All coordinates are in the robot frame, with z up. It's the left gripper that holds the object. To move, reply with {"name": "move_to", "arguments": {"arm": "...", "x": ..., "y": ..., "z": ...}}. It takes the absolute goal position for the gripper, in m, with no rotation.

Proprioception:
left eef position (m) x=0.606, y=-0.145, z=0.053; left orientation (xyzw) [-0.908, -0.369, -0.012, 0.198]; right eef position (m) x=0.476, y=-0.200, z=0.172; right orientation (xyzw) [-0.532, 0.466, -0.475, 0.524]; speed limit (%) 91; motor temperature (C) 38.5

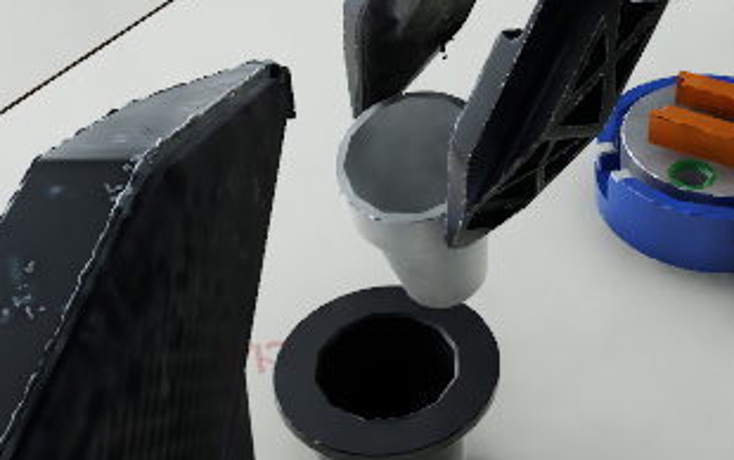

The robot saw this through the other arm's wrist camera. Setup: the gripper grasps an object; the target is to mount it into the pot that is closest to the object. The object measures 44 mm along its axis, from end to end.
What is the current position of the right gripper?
x=0.476, y=-0.200, z=0.172

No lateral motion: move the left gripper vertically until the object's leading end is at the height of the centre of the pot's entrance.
{"name": "move_to", "arguments": {"arm": "left", "x": 0.606, "y": -0.145, "z": 0.040}}

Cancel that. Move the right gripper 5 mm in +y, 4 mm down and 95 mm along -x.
{"name": "move_to", "arguments": {"arm": "right", "x": 0.381, "y": -0.195, "z": 0.168}}
